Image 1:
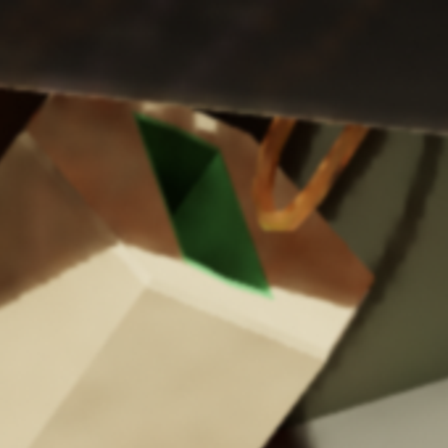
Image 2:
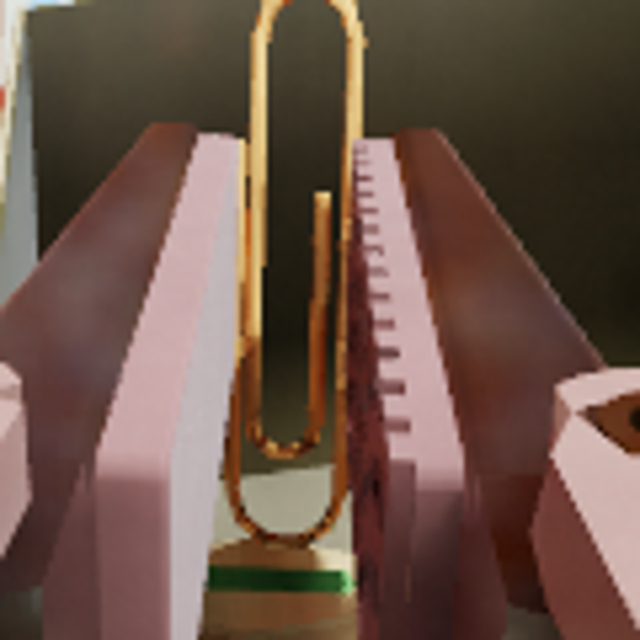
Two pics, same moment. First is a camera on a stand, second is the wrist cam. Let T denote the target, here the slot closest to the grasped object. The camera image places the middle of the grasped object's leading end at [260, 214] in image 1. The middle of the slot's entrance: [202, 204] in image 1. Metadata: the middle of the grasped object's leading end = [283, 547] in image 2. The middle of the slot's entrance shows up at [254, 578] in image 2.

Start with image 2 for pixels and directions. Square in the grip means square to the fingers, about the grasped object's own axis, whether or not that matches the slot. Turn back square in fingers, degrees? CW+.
-5°

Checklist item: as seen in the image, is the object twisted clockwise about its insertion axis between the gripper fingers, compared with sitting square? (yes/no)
Yes

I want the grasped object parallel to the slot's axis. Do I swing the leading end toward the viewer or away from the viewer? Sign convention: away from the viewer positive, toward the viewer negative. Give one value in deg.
-3

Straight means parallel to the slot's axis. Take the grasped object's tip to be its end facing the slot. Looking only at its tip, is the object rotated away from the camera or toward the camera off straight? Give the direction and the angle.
Away from the camera, 3°

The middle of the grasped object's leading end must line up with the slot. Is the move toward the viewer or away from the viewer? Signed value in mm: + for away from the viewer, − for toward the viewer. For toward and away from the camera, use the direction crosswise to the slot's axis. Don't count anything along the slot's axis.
-2

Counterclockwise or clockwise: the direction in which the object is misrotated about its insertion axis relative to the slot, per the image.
clockwise

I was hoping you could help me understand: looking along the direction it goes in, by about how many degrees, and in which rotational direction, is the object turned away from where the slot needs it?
4° clockwise

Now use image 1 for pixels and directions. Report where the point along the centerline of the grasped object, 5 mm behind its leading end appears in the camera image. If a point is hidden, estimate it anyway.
[301, 152]

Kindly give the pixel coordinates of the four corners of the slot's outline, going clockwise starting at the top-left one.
[135, 113], [217, 148], [270, 297], [187, 262]

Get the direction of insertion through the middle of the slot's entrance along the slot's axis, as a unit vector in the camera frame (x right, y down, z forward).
[-0.53, 0.74, 0.41]

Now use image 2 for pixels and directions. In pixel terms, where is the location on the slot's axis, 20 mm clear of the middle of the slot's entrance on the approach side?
[258, 344]

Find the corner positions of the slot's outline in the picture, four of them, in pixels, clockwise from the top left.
[167, 565], [346, 570], [347, 593], [159, 587]

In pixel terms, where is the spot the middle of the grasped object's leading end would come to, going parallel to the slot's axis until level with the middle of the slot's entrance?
[283, 571]

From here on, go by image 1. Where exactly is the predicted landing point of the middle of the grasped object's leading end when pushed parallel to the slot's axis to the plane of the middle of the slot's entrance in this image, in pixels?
[241, 239]

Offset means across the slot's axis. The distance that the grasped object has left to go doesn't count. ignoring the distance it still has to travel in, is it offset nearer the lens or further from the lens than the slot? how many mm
nearer the lens, 1 mm

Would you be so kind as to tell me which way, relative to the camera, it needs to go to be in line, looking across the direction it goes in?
Away from the camera
